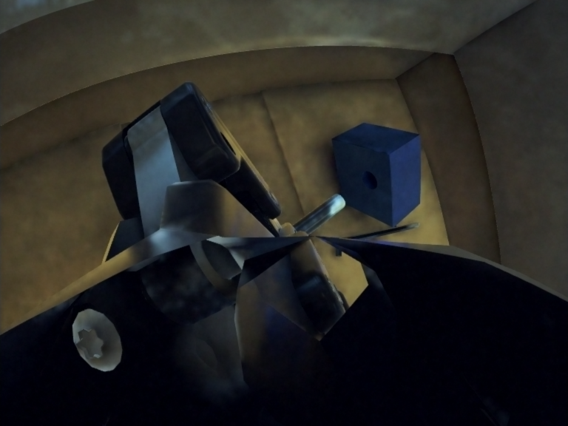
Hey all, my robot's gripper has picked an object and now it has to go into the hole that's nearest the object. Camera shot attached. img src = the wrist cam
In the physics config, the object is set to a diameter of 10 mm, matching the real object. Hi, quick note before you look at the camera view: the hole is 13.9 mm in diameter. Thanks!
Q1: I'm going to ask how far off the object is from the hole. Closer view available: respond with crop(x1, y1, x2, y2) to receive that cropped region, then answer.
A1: crop(290, 140, 420, 270)
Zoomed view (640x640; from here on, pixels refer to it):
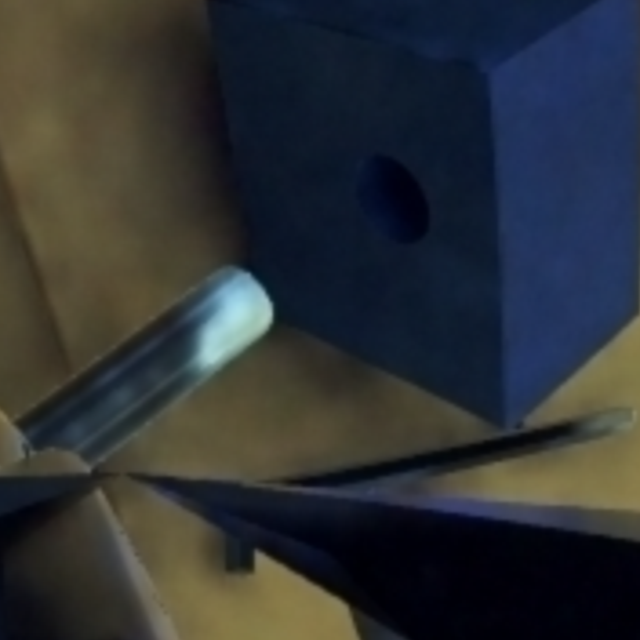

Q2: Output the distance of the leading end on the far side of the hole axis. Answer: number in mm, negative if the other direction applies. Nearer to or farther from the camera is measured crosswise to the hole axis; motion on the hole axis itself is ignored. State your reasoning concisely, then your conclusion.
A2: Leading end at (244,299), hole at (391,199)
Gap along the axis ≈ 30.5 mm
Pushed straight in, it lands at (396,195)
Its miss has a component of 6.8 px to the near side
Scale that way ≈ 4.46 px/mm
Offset = 6.8 / 4.46 = 1.5 mm
Answer: -1.5

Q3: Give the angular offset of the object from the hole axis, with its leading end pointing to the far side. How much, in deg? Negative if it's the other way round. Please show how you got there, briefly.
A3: If it were straight, the object would be seen about 58° from end-on
It's seen about 55° from end-on
Its back end leans 58 - 55 = 3° to the near side, so its leading end points to the far side
Answer: 3

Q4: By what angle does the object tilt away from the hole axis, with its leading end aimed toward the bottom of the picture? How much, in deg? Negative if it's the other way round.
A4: -3

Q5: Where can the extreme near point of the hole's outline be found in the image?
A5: (417,181)

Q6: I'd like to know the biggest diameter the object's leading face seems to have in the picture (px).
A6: 78

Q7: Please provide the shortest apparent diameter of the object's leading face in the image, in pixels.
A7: 45

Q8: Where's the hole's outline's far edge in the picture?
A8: (366,216)

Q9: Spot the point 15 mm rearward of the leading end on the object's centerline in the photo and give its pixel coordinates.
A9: (164,359)
